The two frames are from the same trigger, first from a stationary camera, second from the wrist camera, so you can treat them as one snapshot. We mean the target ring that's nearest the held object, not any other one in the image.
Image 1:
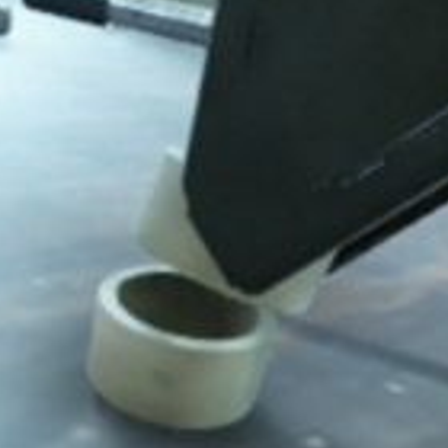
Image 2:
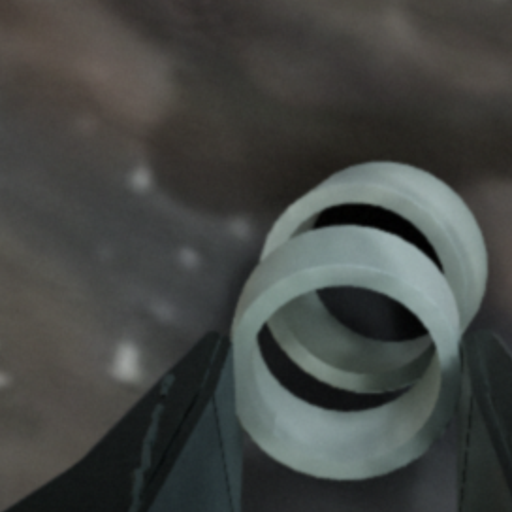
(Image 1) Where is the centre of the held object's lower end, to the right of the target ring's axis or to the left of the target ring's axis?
right

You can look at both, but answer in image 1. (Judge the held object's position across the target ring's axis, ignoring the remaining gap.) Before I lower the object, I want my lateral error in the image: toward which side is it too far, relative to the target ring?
The right.

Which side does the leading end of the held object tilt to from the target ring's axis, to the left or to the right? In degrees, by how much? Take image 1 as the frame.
left, 11.3°

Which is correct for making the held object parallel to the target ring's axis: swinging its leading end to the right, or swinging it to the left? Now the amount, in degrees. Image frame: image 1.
right, 11.3°

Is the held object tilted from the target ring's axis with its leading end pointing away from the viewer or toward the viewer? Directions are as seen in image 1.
toward

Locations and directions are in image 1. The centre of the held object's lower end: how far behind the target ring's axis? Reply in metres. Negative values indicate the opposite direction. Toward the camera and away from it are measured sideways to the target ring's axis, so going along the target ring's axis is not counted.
-0.0007

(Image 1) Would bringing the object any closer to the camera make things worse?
Yes
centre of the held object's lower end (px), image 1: (218, 270)
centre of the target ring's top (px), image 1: (188, 303)
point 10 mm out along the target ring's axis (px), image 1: (207, 222)
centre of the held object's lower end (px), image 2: (347, 329)
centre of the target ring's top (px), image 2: (360, 289)
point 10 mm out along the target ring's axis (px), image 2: (331, 319)
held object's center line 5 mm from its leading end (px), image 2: (345, 352)
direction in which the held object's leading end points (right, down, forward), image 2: [-0.02, -0.32, 0.95]
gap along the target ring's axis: 0.0051 m
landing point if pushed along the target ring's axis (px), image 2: (361, 314)
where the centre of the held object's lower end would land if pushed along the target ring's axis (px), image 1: (207, 310)
